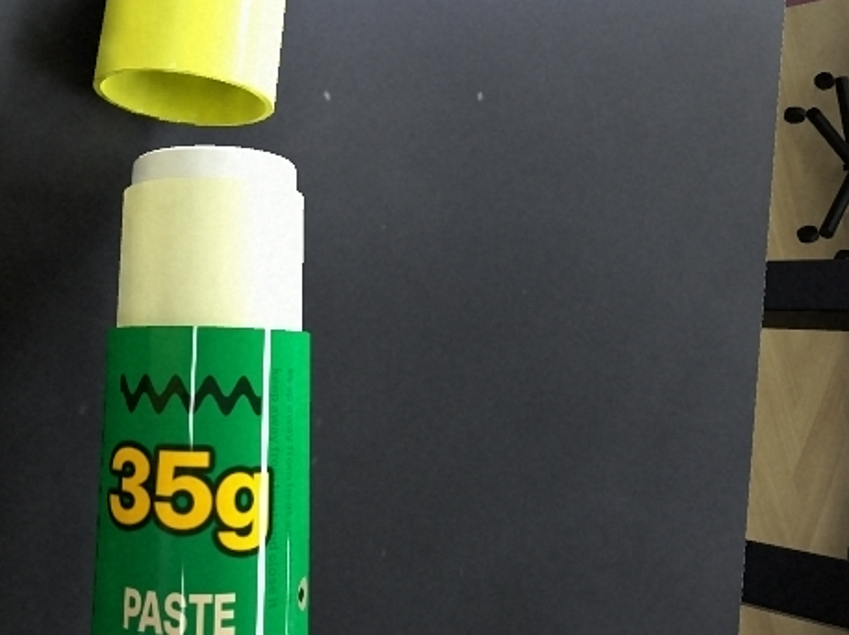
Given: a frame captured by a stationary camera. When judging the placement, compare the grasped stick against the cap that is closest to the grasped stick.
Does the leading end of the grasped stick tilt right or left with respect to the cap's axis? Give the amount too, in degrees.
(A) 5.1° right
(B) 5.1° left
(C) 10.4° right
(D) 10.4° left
B
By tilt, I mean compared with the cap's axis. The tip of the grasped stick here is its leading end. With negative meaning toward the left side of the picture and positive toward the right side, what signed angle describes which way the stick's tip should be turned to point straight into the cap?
+5.1°
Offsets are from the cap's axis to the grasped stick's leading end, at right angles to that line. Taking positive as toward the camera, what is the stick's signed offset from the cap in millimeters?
+10.3 mm
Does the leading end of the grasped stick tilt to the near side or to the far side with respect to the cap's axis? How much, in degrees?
1.2° to the far side
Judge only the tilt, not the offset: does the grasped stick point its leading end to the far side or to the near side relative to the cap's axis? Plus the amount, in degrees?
1.2° to the far side
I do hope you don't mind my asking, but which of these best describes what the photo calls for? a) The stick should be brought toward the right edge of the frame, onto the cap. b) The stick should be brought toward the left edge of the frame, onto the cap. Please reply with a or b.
b
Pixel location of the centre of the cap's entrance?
x=183, y=99
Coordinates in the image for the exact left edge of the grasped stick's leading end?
x=133, y=161
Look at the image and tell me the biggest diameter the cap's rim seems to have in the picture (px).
166
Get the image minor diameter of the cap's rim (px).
48
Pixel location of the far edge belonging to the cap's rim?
x=182, y=122
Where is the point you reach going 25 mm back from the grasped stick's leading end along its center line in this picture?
x=209, y=330
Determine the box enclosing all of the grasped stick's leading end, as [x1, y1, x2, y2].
[133, 144, 295, 183]
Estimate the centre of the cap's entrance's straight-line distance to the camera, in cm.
14.5 cm
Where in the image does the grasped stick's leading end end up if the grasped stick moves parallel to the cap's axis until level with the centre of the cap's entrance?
x=224, y=86
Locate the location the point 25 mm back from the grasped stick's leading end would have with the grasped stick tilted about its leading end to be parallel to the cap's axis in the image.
x=194, y=329
